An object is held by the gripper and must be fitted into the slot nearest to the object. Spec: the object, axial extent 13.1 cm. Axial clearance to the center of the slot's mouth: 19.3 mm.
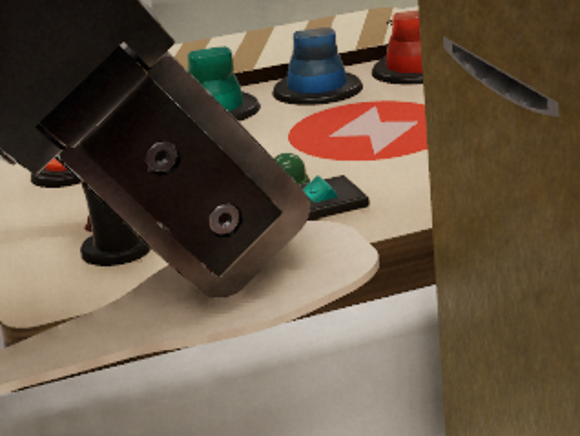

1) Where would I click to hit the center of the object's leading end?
x=366, y=243
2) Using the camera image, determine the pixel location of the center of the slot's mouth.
x=497, y=80
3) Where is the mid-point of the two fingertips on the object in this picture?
x=261, y=243
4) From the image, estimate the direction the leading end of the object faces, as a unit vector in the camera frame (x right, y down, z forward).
[0.88, -0.25, 0.41]
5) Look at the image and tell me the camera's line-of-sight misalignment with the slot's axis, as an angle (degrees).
65°
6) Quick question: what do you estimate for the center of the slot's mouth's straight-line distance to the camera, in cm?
26.5 cm
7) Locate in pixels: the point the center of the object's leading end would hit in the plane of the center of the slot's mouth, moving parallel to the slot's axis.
x=475, y=215
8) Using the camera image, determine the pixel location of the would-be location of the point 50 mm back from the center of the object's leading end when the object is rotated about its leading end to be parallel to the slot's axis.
x=49, y=324
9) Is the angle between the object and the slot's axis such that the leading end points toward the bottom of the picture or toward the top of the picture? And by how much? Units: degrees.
Up, 4°
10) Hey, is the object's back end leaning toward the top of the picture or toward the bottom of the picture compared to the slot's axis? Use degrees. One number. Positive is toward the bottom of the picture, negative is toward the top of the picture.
4
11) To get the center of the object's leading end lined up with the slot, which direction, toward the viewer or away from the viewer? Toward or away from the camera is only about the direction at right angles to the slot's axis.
Toward
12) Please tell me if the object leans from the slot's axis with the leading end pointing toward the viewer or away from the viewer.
Toward
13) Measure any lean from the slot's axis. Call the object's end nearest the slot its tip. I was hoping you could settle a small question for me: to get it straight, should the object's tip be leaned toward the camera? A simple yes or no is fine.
No
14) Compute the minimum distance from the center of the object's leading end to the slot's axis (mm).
28.9 mm
